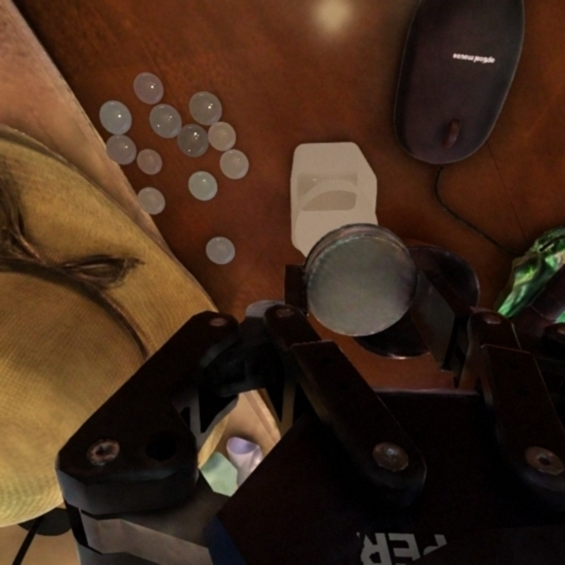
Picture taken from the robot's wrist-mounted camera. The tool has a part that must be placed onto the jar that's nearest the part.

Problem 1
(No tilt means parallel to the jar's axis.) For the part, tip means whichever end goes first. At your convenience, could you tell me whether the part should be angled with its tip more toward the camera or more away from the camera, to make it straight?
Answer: Toward

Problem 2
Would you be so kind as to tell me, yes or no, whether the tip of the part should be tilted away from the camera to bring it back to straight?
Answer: No

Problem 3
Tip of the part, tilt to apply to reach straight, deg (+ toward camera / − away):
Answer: 2°

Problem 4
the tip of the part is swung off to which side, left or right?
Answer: left

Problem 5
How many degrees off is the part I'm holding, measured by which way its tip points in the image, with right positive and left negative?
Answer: -4°

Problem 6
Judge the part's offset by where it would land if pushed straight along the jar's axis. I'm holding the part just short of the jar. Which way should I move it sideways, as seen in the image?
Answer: Left.

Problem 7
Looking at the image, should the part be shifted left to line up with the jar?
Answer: Yes

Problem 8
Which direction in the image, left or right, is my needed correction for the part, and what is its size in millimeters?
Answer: Left, 4.3 mm

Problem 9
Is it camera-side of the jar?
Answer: No.

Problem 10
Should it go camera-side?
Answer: Yes.

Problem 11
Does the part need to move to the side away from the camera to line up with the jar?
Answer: No
